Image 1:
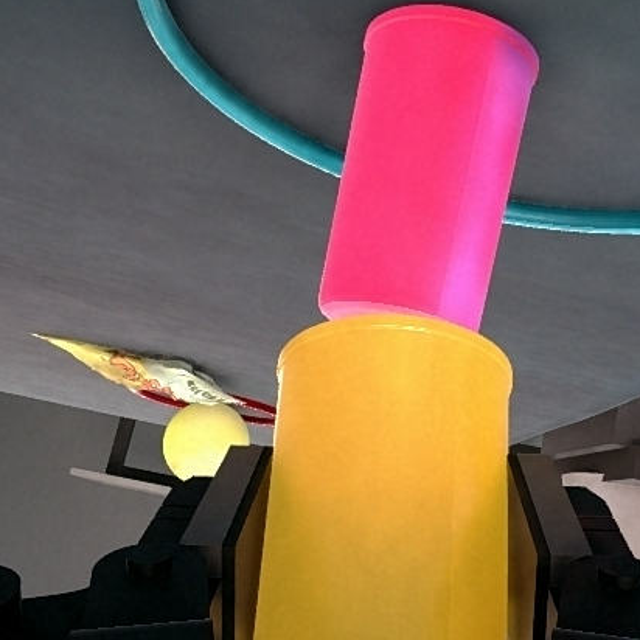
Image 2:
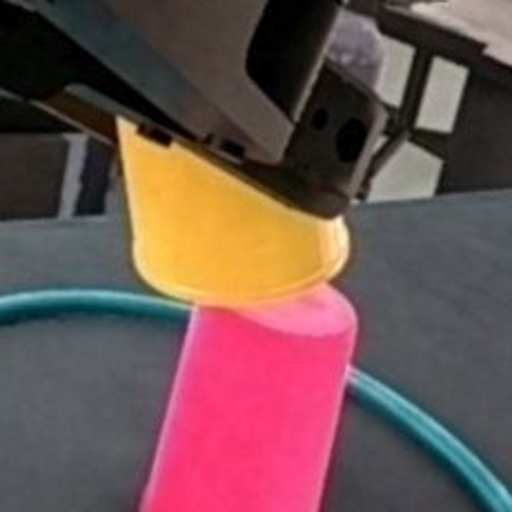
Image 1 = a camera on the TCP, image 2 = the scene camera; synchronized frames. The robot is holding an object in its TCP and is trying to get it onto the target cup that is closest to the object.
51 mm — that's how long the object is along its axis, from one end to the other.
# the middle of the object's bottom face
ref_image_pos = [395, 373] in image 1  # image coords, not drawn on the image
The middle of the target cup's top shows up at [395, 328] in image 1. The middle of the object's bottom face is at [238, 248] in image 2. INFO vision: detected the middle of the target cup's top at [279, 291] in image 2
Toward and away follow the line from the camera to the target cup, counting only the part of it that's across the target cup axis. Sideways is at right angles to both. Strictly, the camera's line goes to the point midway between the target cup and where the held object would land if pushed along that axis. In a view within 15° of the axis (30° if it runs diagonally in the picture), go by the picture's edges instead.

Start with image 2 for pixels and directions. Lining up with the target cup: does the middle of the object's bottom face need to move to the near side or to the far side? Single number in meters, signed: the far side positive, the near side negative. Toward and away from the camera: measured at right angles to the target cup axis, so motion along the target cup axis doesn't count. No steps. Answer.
0.0080

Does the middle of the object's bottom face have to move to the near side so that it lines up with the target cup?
no

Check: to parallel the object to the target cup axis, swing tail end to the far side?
yes

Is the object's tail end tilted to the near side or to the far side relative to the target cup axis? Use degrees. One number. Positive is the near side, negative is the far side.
9

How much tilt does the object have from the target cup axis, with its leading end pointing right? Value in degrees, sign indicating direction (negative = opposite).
17

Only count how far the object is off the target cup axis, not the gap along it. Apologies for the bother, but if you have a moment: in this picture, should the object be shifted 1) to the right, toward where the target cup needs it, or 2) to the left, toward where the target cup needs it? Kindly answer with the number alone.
1

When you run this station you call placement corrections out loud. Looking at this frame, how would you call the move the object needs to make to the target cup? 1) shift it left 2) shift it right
2
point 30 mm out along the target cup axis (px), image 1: [360, 502]
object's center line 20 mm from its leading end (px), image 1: [388, 493]
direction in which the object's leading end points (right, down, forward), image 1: [0.04, -0.83, 0.55]
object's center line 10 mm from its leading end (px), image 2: [231, 198]
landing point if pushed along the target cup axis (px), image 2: [227, 296]
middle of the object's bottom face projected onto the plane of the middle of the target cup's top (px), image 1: [407, 315]

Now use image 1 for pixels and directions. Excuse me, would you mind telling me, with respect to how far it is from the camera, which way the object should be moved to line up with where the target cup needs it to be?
Farther from the camera

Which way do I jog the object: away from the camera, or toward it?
away
